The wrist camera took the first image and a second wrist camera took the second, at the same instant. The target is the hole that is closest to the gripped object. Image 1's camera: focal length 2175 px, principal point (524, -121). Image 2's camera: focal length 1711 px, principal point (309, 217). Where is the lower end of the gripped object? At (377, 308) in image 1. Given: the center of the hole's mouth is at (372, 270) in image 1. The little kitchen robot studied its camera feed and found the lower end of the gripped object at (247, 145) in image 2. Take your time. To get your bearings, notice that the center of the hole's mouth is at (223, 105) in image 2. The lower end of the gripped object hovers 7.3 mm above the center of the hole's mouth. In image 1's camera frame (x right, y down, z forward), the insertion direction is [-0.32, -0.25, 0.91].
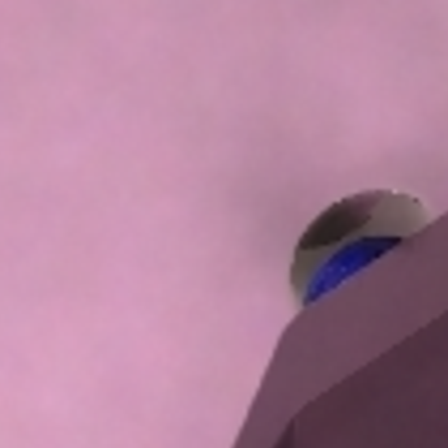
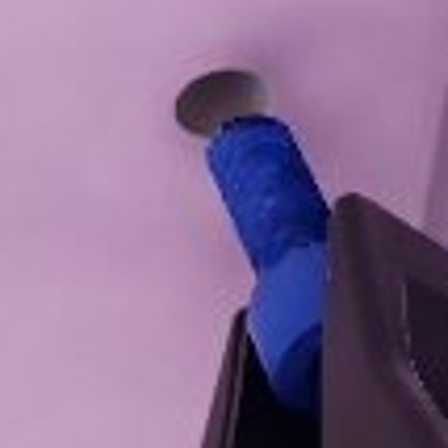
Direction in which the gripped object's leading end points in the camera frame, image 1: [-0.24, -0.14, 0.96]
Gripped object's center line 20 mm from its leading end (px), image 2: (317, 293)
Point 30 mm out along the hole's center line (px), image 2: (290, 356)
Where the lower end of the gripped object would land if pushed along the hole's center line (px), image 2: (232, 90)
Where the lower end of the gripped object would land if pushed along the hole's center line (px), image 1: (342, 251)

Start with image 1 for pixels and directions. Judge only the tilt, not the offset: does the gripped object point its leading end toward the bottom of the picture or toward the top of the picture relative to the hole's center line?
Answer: Down

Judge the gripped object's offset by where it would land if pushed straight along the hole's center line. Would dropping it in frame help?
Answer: Yes

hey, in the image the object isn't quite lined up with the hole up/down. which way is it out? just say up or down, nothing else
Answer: up

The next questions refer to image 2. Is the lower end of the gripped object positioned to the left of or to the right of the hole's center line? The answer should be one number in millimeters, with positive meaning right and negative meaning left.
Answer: 1.2

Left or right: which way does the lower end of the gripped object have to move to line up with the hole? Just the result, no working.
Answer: Left

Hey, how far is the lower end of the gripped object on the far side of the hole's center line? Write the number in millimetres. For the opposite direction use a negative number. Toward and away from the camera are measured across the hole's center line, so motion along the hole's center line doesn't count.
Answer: -1.7

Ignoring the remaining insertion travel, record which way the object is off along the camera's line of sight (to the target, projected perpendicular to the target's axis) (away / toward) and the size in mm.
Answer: Toward, 1.7 mm
